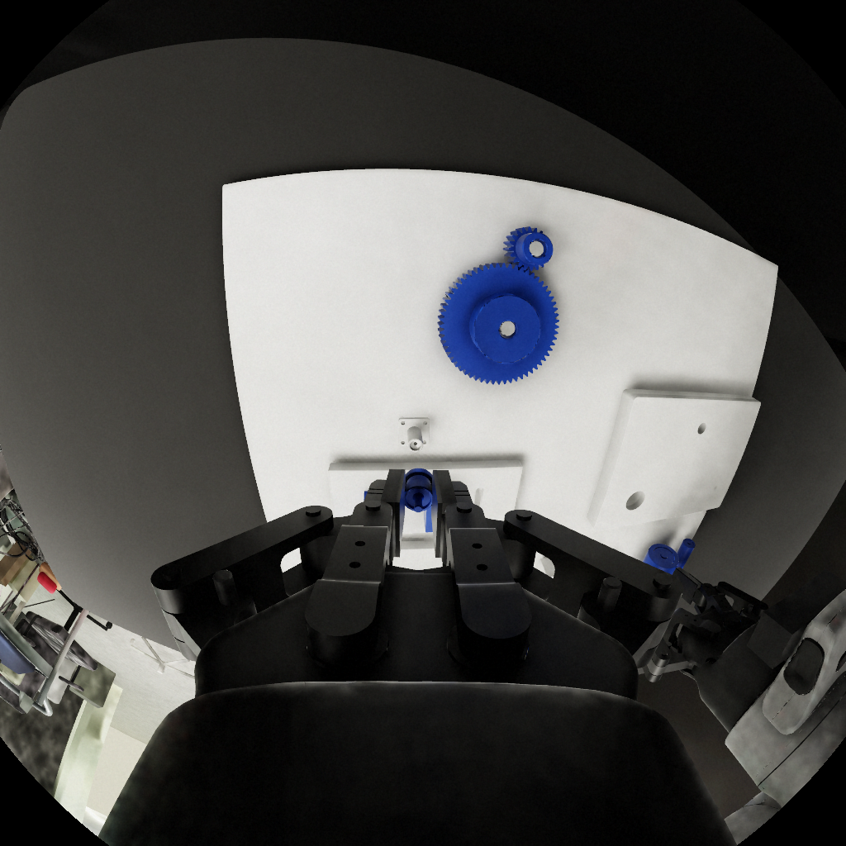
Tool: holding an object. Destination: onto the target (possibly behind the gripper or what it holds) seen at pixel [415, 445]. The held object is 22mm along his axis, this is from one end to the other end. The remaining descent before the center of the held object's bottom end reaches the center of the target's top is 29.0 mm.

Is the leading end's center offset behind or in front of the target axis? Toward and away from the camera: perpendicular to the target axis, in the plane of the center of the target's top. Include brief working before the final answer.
Leading end at (418, 481), target at (415, 445)
Gap along the axis ≈ 29.0 mm
Pushed straight on, it lands at (415, 449)
Its miss has a component of 4.1 px away from the viewer
Scale that way ≈ 1.64 px/mm
Offset = 4.1 / 1.64 = 2.5 mm
Answer: behind

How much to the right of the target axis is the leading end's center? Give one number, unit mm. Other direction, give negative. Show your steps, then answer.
Leading end at (418, 481), target at (415, 445)
Gap along the axis ≈ 29.0 mm
Pushed straight on, it lands at (415, 449)
Its miss has a component of 1.1 px to the left
Scale that way ≈ 1.89 px/mm
Offset = 1.1 / 1.89 = 0.6 mm
Answer: -0.6

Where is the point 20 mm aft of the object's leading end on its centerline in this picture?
(418, 506)

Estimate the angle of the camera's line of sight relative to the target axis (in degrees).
30°

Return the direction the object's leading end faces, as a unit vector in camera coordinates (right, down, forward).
[0.00, -0.38, 0.93]

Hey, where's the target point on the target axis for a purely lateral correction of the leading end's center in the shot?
(419, 476)
